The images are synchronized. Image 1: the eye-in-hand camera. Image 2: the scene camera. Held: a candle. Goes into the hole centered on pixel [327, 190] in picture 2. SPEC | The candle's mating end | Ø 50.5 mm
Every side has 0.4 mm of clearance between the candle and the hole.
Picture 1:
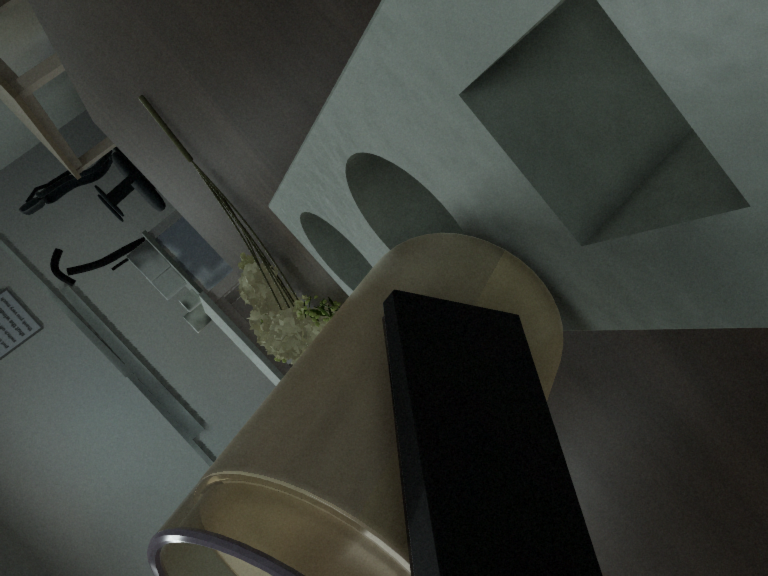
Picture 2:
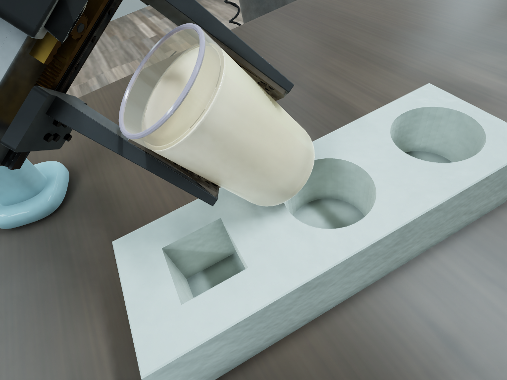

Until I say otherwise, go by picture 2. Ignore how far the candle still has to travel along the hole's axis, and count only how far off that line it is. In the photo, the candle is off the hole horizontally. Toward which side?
The left side
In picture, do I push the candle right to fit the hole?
Yes
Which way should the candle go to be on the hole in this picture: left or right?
right
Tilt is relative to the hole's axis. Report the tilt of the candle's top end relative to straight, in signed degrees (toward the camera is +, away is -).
+13°
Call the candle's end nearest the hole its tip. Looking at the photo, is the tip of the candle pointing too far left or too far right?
It's pointing too far right.
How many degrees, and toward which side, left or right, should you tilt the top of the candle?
27 degrees, right
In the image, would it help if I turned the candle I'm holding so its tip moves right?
No
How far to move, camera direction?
11.9 mm toward the camera.
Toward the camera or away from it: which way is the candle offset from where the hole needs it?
Away
